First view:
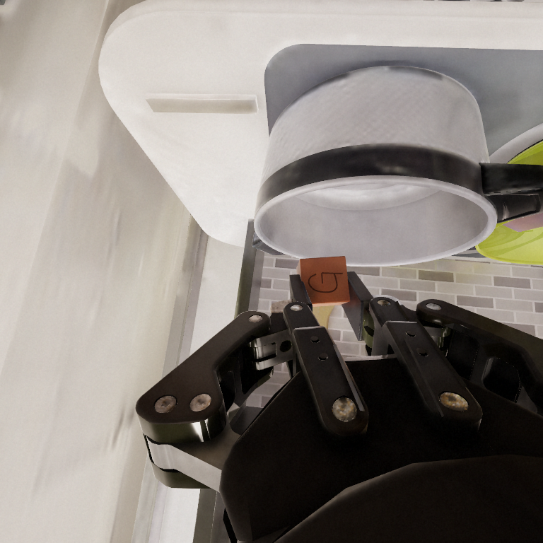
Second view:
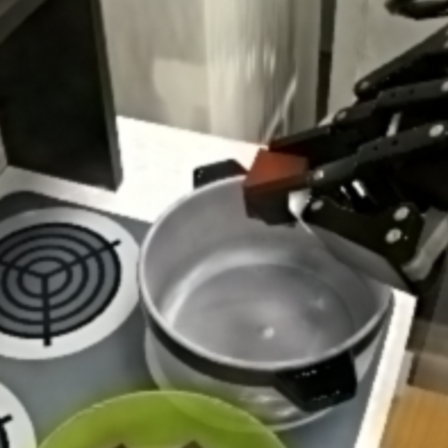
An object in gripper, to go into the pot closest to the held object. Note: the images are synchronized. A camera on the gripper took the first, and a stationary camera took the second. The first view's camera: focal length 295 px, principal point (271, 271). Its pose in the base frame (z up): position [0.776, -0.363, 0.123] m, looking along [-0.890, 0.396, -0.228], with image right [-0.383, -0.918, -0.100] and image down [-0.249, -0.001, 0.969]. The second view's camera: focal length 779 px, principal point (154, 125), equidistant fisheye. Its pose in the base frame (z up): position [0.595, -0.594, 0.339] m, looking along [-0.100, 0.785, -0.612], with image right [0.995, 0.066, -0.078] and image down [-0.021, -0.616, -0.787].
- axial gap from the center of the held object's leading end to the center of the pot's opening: 16 mm
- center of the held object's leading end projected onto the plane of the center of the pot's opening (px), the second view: (278, 226)
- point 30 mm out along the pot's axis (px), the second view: (268, 215)
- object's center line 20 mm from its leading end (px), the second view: (276, 177)
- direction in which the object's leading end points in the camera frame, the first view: [-0.06, -0.98, 0.19]
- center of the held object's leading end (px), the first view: (319, 262)
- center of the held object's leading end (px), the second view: (278, 203)
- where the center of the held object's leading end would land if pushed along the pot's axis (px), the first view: (320, 236)
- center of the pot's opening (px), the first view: (361, 238)
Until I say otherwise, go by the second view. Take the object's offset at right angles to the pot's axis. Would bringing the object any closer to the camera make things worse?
No
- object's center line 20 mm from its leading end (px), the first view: (322, 296)
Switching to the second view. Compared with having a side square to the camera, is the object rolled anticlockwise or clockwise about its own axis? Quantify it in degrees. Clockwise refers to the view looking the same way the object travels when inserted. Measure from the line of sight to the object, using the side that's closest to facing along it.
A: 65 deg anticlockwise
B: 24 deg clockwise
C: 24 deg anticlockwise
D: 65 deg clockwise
B
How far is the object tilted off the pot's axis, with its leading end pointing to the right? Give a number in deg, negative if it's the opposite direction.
+5
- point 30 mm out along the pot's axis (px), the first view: (359, 289)
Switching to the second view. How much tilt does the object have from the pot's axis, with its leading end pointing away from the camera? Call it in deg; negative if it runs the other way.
+8
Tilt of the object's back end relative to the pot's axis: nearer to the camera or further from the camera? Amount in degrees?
nearer, 8 deg
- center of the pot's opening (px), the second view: (266, 259)
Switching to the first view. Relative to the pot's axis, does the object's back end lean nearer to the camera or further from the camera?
further
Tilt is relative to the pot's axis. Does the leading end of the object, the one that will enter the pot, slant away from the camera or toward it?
toward
